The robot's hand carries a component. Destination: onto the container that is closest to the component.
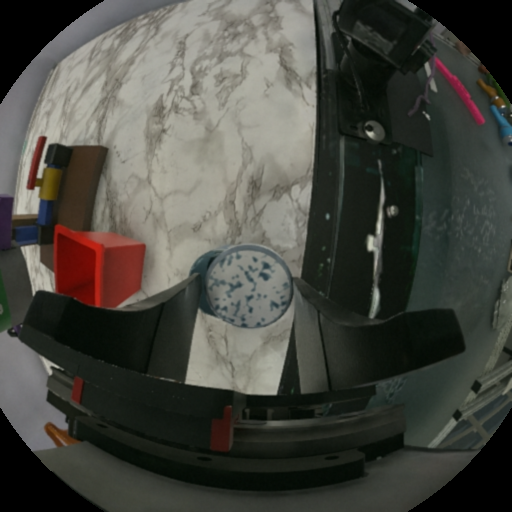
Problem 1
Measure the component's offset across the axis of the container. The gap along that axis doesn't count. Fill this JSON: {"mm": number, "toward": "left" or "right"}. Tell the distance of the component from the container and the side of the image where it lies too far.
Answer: {"mm": 28.7, "toward": "right"}
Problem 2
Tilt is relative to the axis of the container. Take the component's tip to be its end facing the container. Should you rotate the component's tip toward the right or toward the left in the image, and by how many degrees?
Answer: Toward the right, 3°
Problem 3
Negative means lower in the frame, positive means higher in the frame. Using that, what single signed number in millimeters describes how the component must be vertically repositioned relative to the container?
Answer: -7.3 mm
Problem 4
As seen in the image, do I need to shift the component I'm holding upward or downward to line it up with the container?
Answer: downward
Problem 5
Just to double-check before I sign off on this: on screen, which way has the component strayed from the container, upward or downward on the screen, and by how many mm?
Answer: Upward, 7.3 mm
